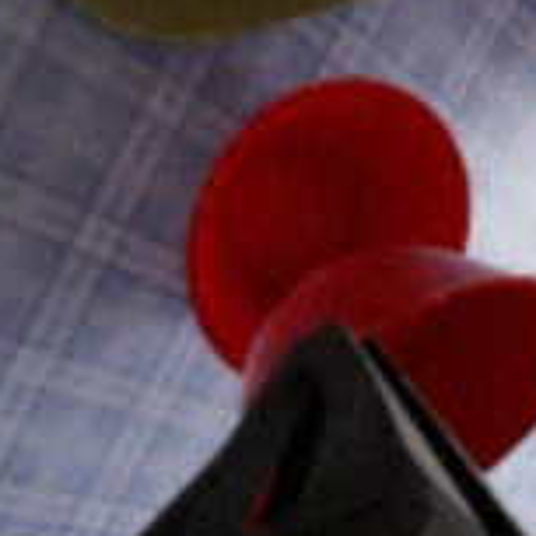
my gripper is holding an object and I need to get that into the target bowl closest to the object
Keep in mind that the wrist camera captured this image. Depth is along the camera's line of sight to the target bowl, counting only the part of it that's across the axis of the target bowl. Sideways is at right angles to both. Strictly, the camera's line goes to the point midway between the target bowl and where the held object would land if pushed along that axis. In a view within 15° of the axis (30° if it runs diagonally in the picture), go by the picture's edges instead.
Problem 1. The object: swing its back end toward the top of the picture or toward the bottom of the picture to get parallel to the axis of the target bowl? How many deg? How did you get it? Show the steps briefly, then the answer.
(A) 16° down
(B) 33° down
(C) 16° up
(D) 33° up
Leading end at [341, 319]
10 mm back along its center line: [356, 340]
If it were straight, that would be at [358, 331]
The difference has a component of 9.0 px toward the bottom of the picture
At about 3.28 px/mm, that's 9.0 / 3.28 = 2.7 mm
Its back end leans asin(2.7 / 10) = 16° that way, so its leading end points toward the top of the picture
So: C
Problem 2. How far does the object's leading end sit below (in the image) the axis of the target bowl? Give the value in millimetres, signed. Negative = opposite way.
18.9
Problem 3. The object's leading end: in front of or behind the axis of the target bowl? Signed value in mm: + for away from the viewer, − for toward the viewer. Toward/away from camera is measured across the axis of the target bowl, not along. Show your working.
Leading end at [341, 319], target bowl at [342, 249]
Gap along the axis ≈ 27.2 mm
Pushed straight in, it lands at [301, 288]
Its miss has a component of 12.6 px toward the viewer
Scale that way ≈ 2.39 px/mm
Offset = 12.6 / 2.39 = 5.3 mm
So: -5.3
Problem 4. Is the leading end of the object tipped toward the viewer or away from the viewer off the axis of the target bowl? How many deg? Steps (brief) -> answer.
Leading end at [341, 319]
10 mm back along its center line: [356, 340]
If it were straight, that would be at [358, 331]
The difference has a component of 5.2 px away from the viewer
At about 2.49 px/mm, that's 5.2 / 2.49 = 2.1 mm
Its back end leans asin(2.1 / 10) = 12° that way, so its leading end points toward the viewer
So: Toward, 12°
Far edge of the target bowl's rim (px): [434, 315]
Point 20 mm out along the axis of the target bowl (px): [374, 268]
